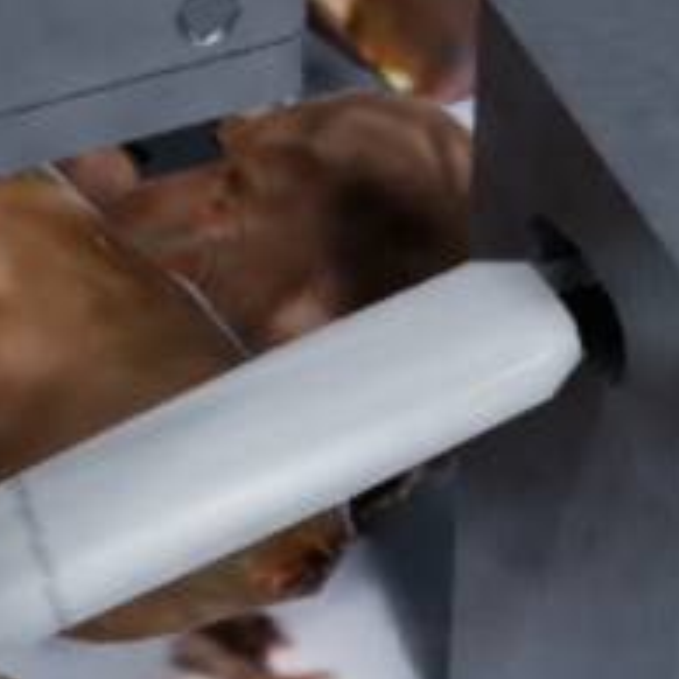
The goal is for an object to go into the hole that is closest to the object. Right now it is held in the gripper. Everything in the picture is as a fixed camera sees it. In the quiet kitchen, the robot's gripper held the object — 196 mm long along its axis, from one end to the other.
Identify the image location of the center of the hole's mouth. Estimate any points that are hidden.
x=576, y=301
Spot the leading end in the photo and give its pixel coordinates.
x=562, y=304
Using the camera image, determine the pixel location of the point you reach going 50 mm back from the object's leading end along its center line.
x=111, y=515
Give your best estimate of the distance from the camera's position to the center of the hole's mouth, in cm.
65.1 cm
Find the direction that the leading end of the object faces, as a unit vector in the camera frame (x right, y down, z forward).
[0.90, -0.41, 0.14]
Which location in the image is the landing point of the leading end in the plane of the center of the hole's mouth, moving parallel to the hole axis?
x=577, y=300
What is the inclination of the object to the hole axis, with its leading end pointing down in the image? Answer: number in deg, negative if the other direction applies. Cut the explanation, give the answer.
-10.5
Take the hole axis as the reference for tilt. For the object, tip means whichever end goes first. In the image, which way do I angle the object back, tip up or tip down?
Tip down
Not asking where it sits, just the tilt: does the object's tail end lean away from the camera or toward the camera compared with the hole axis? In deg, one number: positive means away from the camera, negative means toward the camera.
11.3
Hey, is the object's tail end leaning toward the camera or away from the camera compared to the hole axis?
Away
